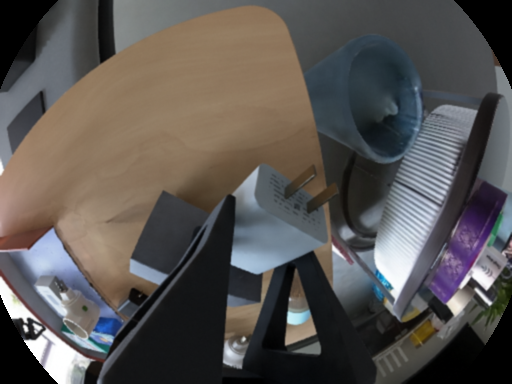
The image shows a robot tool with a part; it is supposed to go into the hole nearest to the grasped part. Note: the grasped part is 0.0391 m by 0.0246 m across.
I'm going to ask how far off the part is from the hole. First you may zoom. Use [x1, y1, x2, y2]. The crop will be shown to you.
[150, 130, 390, 370]
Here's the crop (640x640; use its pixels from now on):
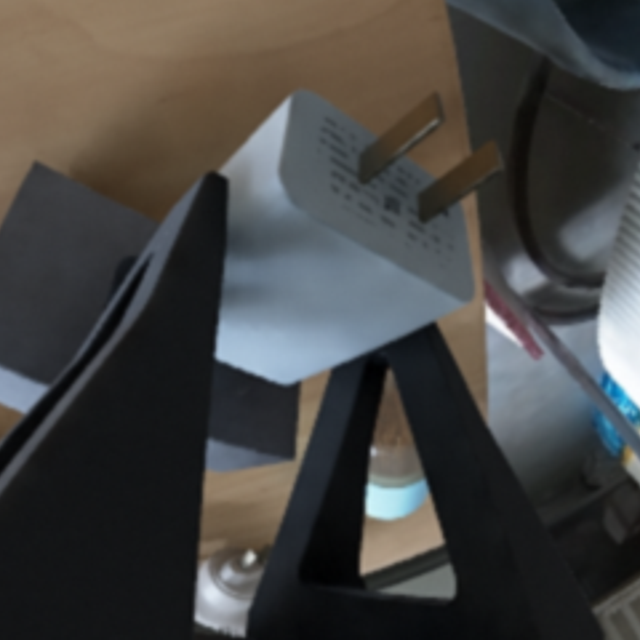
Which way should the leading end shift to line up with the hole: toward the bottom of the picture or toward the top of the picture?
up
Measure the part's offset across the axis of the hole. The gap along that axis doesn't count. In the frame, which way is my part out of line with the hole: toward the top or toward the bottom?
bottom
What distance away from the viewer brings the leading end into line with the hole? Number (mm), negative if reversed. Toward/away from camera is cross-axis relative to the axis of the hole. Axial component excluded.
0
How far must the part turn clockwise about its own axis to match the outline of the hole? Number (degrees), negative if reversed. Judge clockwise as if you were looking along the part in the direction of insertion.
-2.9
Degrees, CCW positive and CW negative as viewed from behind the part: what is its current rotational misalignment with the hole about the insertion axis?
-2.9°
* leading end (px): (228, 309)
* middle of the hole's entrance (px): (185, 326)
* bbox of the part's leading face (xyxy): [128, 223, 306, 391]
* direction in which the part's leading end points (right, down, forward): [-0.58, 0.54, 0.61]
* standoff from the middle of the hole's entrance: 18 mm
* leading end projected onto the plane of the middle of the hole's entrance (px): (191, 333)
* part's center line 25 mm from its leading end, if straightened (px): (298, 261)
